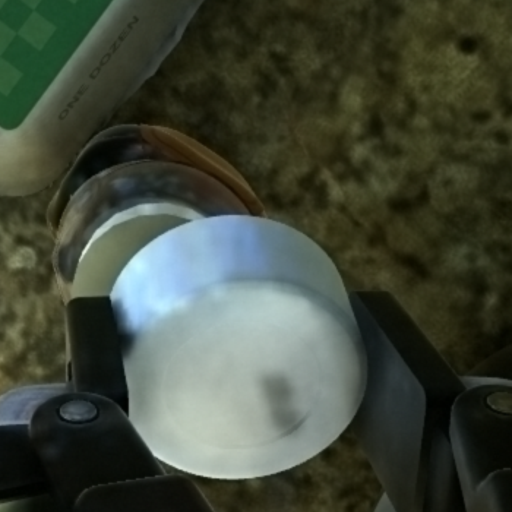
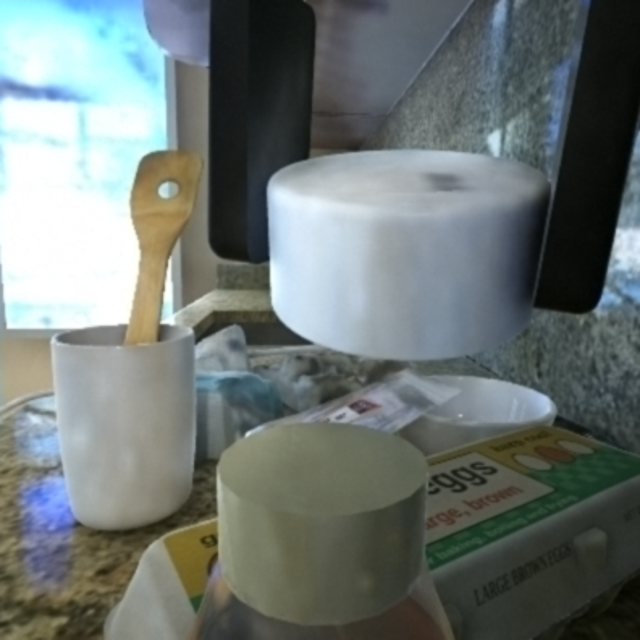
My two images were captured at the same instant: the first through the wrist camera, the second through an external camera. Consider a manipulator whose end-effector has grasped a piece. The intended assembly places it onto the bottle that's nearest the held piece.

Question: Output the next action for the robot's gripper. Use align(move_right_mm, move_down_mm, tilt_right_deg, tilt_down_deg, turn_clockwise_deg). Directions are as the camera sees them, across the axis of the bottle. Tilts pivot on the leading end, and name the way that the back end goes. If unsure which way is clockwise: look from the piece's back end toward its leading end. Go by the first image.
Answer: align(-11.5, 3.8, -5, -20, 0)
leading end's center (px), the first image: (225, 319)
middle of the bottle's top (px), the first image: (157, 300)
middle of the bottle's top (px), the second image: (322, 458)
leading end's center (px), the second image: (399, 291)
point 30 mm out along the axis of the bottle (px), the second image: (324, 282)
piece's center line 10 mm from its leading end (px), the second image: (401, 232)
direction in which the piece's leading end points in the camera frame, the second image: [0.03, 0.88, 0.47]
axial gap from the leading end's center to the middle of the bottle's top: 28.7 mm
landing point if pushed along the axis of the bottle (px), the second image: (393, 461)
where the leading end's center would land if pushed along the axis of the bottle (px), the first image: (215, 283)
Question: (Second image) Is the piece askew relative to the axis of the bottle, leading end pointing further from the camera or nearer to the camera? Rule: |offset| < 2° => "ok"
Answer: further
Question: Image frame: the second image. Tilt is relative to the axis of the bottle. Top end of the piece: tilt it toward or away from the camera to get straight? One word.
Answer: away
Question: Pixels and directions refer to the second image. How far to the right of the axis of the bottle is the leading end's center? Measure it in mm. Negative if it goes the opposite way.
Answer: 12.1
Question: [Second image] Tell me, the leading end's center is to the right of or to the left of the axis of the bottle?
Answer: right
